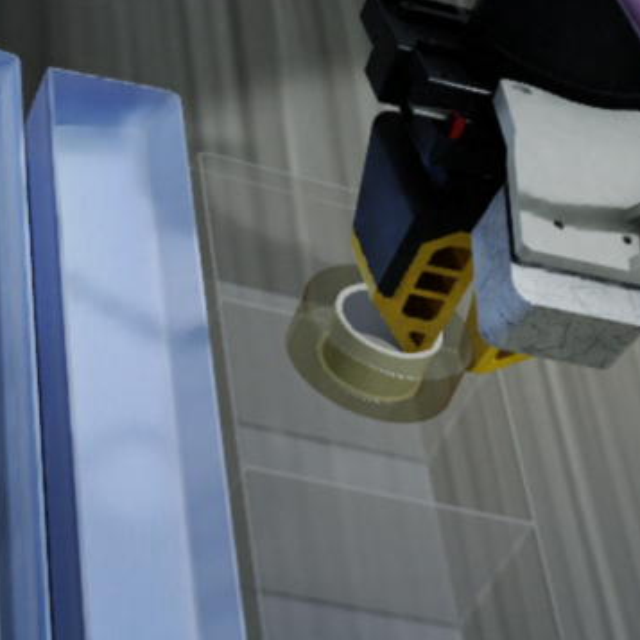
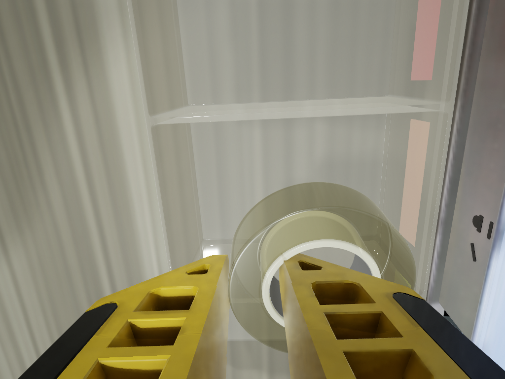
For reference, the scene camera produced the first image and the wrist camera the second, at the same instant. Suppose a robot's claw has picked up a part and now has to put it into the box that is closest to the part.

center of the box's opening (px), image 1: (376, 410)
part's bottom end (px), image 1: (369, 364)
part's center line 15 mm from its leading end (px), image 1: (386, 326)
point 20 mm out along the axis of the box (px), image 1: (403, 364)
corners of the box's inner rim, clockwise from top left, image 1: (220, 299), (495, 362), (533, 522), (242, 463)
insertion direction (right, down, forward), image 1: [-0.44, 0.70, 0.56]
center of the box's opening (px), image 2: (296, 216)
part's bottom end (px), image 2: (310, 255)
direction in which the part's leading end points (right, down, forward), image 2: [-0.01, -0.40, 0.92]
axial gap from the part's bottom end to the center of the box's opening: 7.5 mm
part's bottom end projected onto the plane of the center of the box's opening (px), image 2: (307, 244)
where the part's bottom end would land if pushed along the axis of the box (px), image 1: (358, 381)

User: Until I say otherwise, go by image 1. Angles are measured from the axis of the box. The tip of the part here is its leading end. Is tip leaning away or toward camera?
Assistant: toward

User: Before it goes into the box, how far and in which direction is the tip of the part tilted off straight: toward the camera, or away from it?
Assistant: 3° toward the camera

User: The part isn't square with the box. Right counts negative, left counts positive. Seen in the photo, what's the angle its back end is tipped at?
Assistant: 5°

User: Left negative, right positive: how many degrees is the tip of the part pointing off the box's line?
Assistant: 5°

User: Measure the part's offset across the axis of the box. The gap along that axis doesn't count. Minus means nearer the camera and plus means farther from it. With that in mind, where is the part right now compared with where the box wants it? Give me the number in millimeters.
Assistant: +7.6 mm

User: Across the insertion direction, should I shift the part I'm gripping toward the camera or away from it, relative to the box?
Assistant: I should shift it toward the camera.

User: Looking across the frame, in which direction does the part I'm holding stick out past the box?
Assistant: To the left.
